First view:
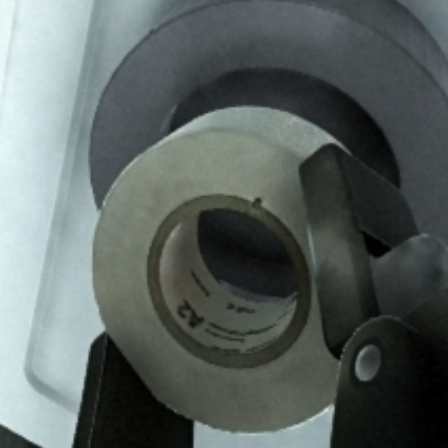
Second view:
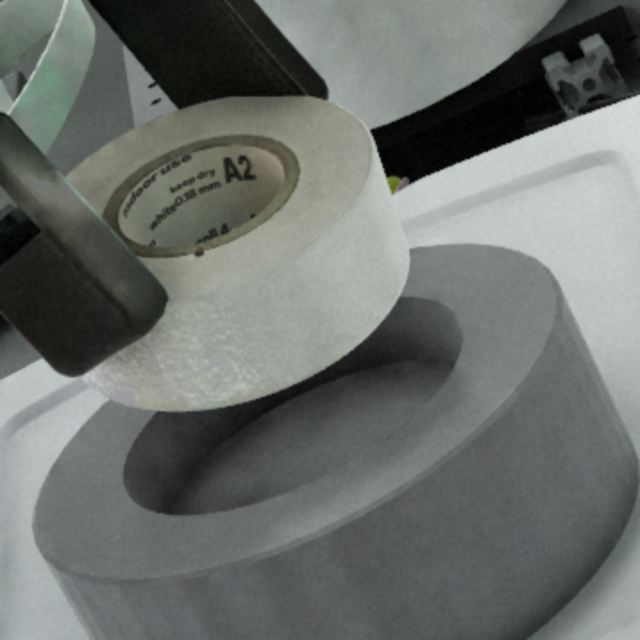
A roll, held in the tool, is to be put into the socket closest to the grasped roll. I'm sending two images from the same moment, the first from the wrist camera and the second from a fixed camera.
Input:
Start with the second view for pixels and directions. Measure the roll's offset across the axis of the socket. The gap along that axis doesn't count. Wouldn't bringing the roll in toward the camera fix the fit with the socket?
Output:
Yes
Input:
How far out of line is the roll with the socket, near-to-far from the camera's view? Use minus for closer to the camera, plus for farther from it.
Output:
+1 mm
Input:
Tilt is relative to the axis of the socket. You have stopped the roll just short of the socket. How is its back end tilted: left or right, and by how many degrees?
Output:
Right, 6°
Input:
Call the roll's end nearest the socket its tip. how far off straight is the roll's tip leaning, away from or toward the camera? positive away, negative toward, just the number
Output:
+11°
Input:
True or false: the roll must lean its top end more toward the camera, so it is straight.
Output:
False
